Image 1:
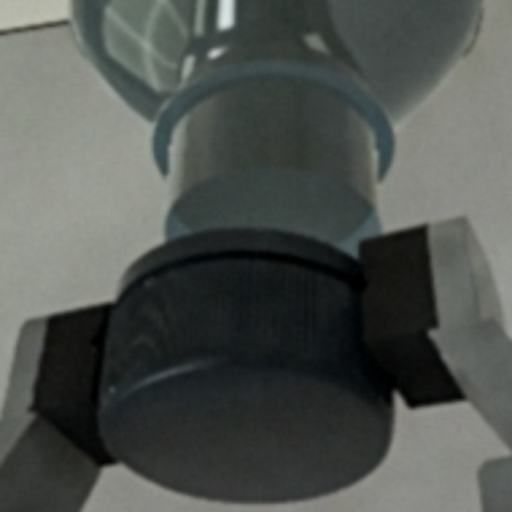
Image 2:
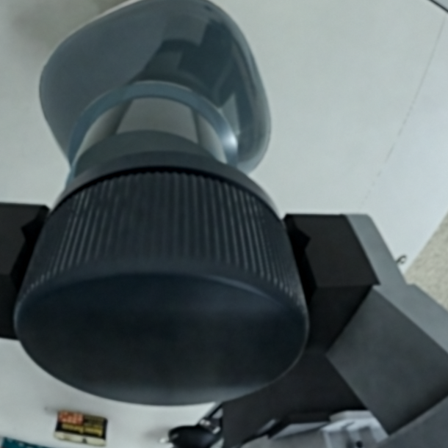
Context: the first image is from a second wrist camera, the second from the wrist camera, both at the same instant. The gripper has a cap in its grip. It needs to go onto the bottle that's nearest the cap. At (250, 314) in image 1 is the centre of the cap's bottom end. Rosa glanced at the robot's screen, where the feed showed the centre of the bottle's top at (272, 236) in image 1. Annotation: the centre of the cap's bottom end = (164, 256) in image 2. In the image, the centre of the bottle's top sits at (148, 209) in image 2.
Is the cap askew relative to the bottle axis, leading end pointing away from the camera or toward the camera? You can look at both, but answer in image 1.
away
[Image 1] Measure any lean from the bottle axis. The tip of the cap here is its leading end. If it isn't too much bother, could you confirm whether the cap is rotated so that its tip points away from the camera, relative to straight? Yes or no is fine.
Yes
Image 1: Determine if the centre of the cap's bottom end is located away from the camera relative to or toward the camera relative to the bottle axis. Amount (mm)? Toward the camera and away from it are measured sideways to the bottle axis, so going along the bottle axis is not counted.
1.3 mm away
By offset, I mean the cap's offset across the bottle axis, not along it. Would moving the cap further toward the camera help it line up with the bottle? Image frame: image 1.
Yes
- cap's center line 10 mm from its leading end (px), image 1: (247, 378)
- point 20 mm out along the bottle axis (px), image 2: (140, 292)
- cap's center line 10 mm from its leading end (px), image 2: (162, 307)
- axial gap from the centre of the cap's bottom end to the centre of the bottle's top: 12.4 mm
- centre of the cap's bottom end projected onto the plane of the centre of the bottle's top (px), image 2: (165, 210)
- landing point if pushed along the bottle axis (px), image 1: (251, 241)
